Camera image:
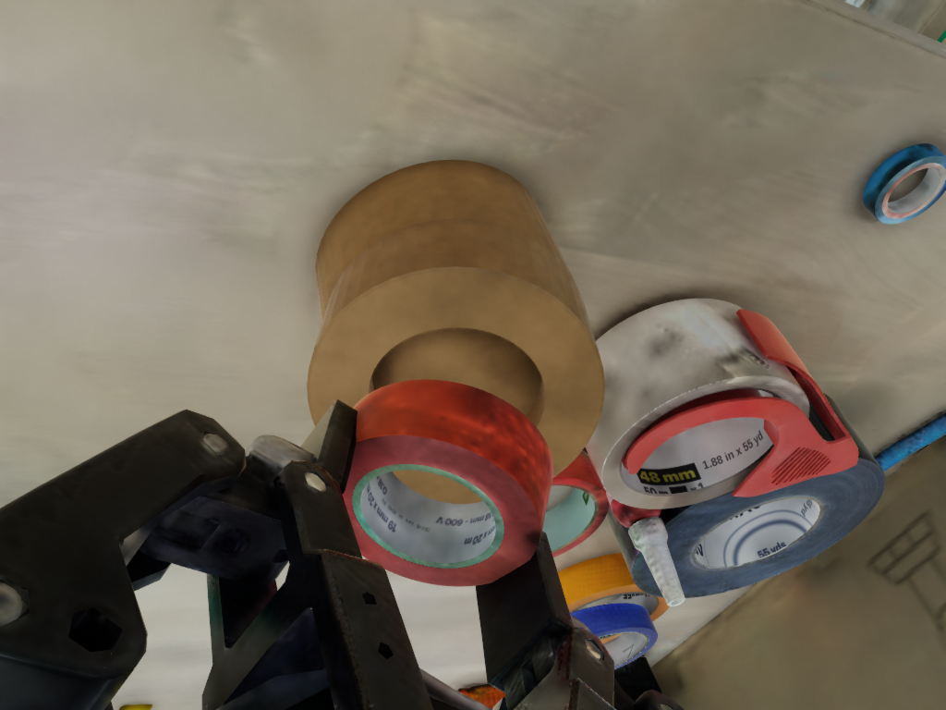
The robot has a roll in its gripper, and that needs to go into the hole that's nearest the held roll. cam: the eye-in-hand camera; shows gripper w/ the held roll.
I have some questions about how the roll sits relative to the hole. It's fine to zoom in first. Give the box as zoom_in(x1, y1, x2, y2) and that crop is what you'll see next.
zoom_in(230, 150, 670, 590)
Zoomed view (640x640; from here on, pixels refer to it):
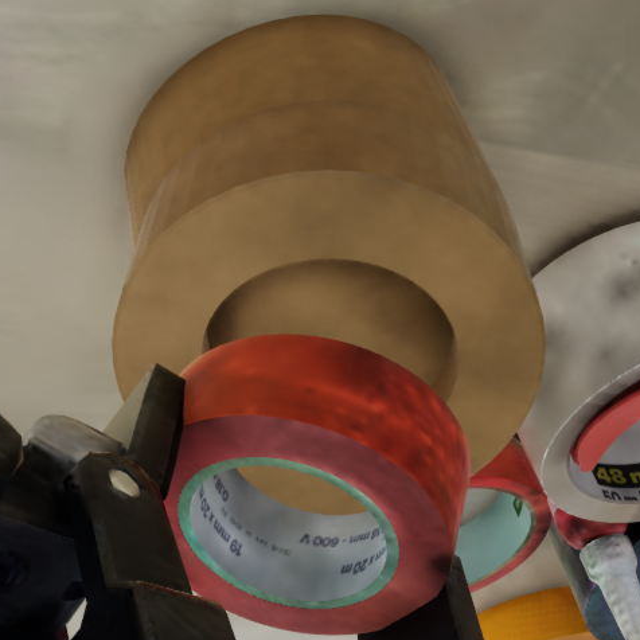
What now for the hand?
Tilt the roll's rear end 12 degrees to the right and 5 degrees nearer to the camera, pivoting on its leading end. Move the roll 3 mm to the right and 12 mm further from the camera. Then guide it straight in.
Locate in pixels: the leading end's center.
(315, 449)
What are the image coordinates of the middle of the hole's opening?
(329, 366)
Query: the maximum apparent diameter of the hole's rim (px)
257 px
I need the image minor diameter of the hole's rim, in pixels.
202 px
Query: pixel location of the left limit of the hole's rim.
(200, 365)
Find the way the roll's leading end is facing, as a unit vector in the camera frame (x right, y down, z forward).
[0.18, -0.60, 0.78]
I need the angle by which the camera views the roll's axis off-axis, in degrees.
47 degrees
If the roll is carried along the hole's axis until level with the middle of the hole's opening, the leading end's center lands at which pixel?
(317, 318)
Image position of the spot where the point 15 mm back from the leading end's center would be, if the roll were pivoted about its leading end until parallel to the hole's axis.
(314, 512)
